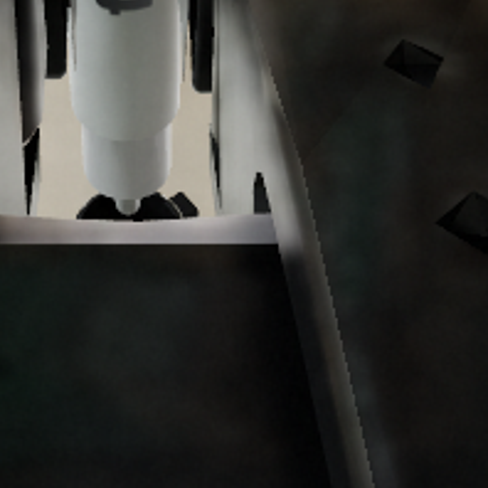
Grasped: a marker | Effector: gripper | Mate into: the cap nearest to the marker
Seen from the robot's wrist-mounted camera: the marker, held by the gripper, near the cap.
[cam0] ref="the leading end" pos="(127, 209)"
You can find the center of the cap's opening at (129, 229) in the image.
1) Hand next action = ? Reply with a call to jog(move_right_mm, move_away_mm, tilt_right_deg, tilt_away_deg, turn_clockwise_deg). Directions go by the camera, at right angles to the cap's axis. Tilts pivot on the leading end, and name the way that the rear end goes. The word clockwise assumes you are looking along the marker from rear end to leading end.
jog(0.2, 0.0, 0, 0, 0)
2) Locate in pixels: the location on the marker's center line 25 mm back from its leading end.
(124, 39)
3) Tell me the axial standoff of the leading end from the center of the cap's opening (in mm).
3.2 mm
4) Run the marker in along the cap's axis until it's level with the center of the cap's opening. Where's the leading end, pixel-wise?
(128, 229)
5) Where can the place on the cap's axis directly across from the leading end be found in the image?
(129, 209)
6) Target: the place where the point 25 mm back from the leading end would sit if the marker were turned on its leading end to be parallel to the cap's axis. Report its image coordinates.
(126, 40)
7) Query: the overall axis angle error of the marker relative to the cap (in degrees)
0.4 deg
